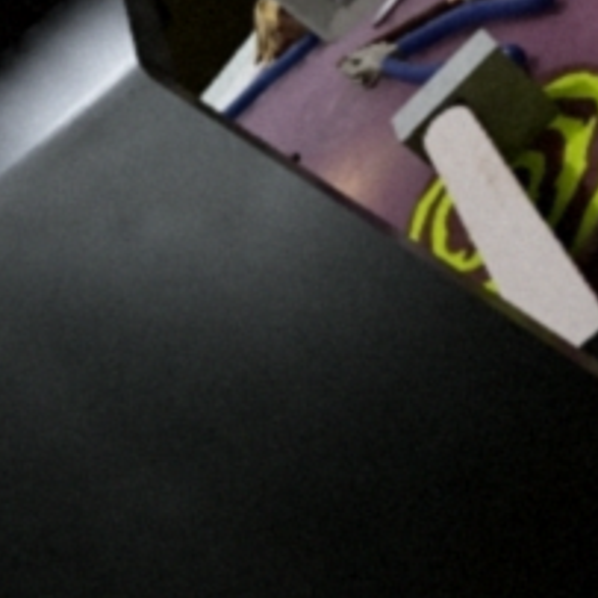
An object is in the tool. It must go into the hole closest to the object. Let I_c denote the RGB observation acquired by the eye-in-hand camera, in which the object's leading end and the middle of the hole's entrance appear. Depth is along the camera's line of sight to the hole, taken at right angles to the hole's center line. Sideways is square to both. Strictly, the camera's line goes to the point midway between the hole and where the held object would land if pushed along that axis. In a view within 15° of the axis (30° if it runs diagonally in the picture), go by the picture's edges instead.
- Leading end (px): (442, 118)
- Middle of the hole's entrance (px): (444, 121)
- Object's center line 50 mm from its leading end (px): (489, 199)
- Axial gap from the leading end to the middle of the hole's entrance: 2.3 mm
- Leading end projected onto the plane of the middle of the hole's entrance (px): (441, 116)
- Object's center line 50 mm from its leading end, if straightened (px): (480, 184)
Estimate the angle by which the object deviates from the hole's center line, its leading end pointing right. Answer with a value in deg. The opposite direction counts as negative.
0
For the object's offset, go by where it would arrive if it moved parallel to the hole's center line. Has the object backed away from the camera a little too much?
No
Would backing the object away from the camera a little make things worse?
No
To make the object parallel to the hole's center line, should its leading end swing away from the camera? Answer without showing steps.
Yes
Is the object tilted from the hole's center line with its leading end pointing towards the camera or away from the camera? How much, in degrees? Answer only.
Towards, 7°
